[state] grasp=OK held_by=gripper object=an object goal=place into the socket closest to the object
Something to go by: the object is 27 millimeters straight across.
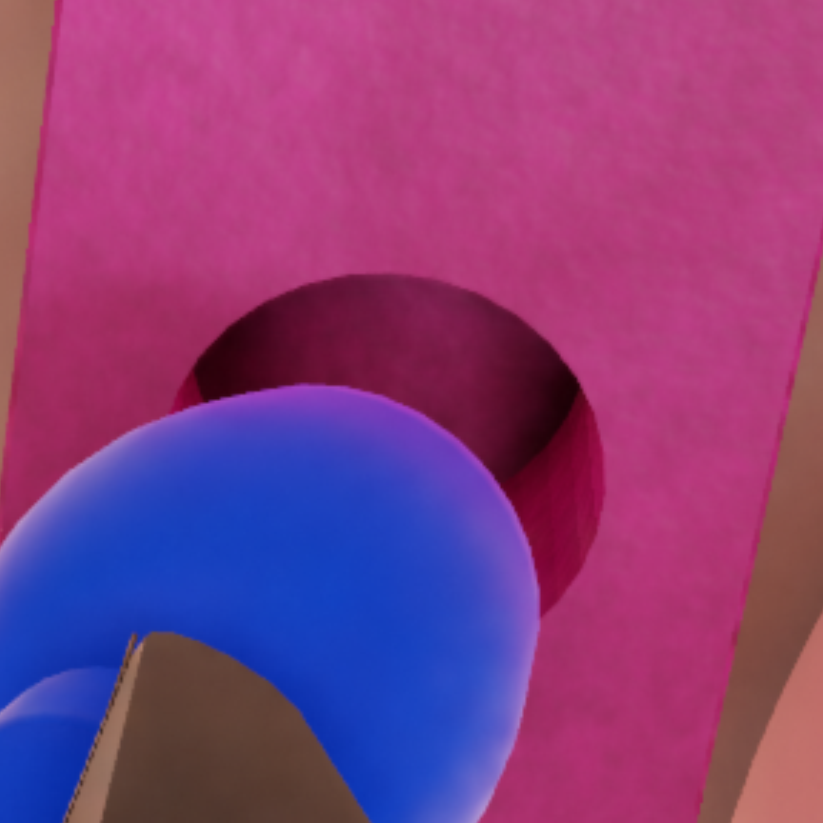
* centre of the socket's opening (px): [380, 480]
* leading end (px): [334, 586]
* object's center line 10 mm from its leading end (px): [278, 643]
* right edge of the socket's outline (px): [604, 494]
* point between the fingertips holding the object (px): [110, 787]
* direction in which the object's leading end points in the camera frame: [0.37, -0.24, 0.90]
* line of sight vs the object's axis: 24 deg
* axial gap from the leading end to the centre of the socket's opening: 27 mm
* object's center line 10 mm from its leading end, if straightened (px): [328, 672]
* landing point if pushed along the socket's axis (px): [349, 391]
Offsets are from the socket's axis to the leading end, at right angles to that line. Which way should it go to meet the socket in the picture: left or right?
Right
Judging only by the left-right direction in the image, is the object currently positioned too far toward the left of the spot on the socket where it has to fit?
Yes
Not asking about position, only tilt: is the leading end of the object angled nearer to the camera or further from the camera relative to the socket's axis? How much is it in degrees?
further, 8 deg
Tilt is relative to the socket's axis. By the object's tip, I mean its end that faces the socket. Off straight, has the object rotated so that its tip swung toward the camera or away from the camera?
Away from the camera
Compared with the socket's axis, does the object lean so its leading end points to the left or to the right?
right
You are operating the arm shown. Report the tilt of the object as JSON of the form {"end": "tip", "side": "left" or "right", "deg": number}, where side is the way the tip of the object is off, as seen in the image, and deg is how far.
{"end": "tip", "side": "right", "deg": 15}
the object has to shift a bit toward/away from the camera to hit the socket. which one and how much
away, 6 mm
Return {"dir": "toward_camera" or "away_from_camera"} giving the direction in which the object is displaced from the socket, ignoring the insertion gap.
{"dir": "toward_camera"}
